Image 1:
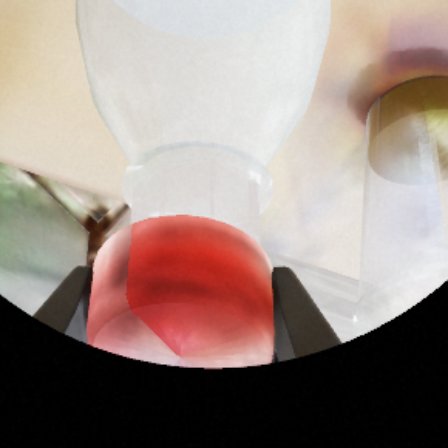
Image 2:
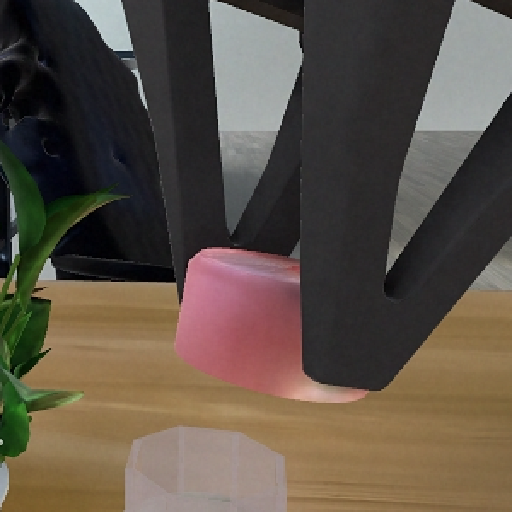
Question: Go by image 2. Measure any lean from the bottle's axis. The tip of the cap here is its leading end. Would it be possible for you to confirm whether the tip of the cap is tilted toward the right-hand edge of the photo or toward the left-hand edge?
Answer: It is tilted toward the left-hand edge.
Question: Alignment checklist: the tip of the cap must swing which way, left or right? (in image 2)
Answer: right
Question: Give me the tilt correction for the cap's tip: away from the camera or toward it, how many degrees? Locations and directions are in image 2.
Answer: Away from the camera, 6°
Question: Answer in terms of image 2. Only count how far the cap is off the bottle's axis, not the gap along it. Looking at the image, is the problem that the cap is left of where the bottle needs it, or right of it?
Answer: It's right of it.
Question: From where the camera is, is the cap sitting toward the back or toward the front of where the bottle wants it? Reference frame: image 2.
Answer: back
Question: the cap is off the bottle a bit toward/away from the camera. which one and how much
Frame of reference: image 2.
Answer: away, 10 mm
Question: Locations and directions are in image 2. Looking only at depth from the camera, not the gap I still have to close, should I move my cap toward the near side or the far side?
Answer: Toward the near side.
